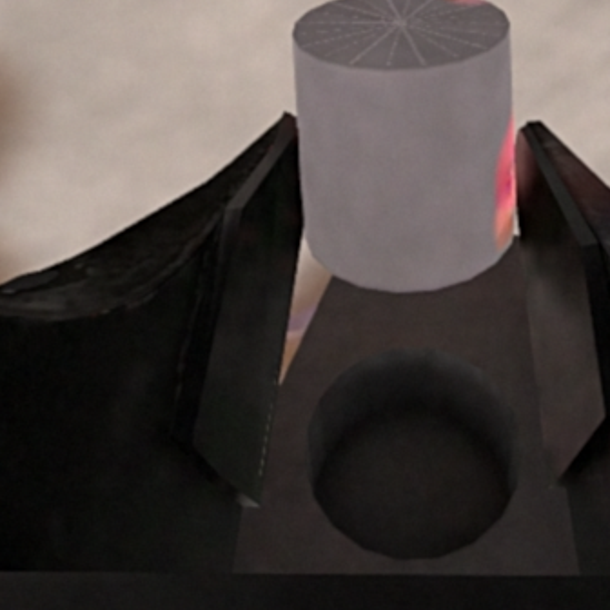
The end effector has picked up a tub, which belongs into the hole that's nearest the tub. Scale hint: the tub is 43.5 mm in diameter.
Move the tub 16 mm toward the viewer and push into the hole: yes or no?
No. Tilt the tub's rear end 3 degrees to the right and 8 degrees toward the viewer, pivoting on its leading end. Then make that move, and guide it straight in.
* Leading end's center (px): [410, 219]
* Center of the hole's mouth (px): [413, 440]
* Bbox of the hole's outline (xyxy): [304, 346, 522, 560]
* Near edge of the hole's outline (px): [411, 561]
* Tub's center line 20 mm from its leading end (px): [406, 135]
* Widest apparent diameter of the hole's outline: 218 px
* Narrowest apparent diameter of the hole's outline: 212 px
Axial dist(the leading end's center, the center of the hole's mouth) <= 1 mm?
No
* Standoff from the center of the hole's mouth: 54 mm
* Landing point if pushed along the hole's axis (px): [406, 377]
